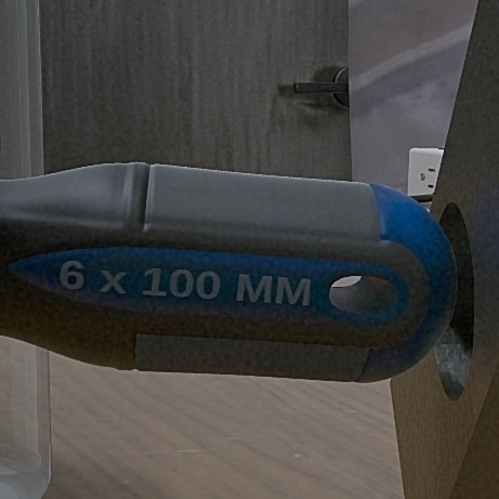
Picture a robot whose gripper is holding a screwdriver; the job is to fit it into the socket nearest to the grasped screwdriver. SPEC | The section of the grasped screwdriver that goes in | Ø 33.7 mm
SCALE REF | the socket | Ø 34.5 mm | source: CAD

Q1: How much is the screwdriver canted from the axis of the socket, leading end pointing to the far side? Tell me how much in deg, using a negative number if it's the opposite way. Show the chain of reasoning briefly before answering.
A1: If it were straight, the screwdriver would be seen about 77° from end-on
It's seen about 75° from end-on
Its back end leans 77 - 75 = 2° to the near side, so its leading end points to the far side
=> 2

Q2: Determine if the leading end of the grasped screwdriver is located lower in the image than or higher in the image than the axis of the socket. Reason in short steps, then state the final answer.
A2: Leading end at (449,289), socket at (451,301)
Gap along the axis ≈ 0.6 mm
Pushed straight in, it lands at (453,289)
Its miss has a component of 12.2 px toward the top of the picture
Scale that way ≈ 5.71 px/mm
Offset = 12.2 / 5.71 = 2.1 mm
=> Higher

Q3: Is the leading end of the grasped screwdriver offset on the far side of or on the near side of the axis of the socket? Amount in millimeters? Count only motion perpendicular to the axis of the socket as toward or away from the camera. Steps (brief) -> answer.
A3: Leading end at (449,289), socket at (451,301)
Gap along the axis ≈ 0.6 mm
Pushed straight in, it lands at (453,289)
Its miss has a component of 2.3 px to the near side
Scale that way ≈ 1.26 px/mm
Offset = 2.3 / 1.26 = 1.8 mm
=> Near side, 1.8 mm

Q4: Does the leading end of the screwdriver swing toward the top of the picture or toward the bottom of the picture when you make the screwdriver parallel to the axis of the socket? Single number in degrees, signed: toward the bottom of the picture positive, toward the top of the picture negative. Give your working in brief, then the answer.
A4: Leading end at (449,289)
50 mm back along its center line: (156,268)
If it were straight, that would be at (155,292)
The difference has a component of 23.4 px toward the top of the picture
At about 6.07 px/mm, that's 23.4 / 6.07 = 3.9 mm
Its back end leans asin(3.9 / 50) = 4° that way, so its leading end points toward the bottom of the picture
=> -4
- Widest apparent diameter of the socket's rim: 198 px
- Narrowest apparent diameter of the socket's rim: 43 px
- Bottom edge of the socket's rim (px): (452,401)
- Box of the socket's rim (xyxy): [431, 202, 474, 401]
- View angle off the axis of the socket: 77°
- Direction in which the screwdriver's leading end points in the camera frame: [0.97, 0.07, 0.23]
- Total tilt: 5°
